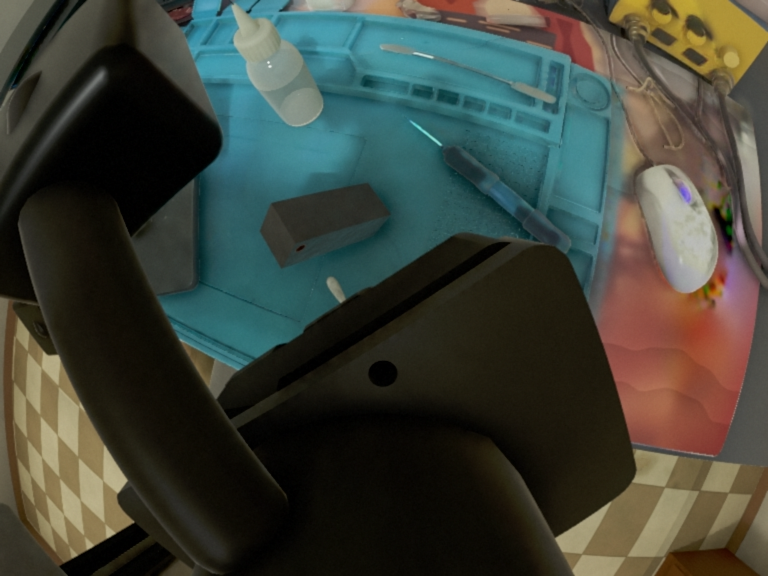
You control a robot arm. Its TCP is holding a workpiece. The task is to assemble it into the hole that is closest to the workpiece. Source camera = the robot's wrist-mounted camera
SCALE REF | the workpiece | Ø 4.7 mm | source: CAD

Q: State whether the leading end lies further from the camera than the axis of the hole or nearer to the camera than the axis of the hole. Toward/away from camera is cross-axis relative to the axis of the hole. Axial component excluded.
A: Nearer
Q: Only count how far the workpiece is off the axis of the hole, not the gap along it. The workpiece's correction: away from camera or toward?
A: Away from the camera.
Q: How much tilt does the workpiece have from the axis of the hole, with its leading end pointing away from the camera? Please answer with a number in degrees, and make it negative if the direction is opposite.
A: 0
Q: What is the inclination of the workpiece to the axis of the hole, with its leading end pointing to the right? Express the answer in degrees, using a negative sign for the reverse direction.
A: 2
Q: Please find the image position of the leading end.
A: (328, 277)
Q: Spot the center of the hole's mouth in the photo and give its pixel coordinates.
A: (300, 248)
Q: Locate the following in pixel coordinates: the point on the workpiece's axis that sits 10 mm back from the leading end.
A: (340, 296)
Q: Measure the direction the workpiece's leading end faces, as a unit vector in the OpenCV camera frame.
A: [-0.53, -0.84, 0.15]
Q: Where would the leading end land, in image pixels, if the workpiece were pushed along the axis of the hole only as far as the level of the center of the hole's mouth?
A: (302, 235)
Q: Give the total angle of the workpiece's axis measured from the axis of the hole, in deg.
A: 2 degrees
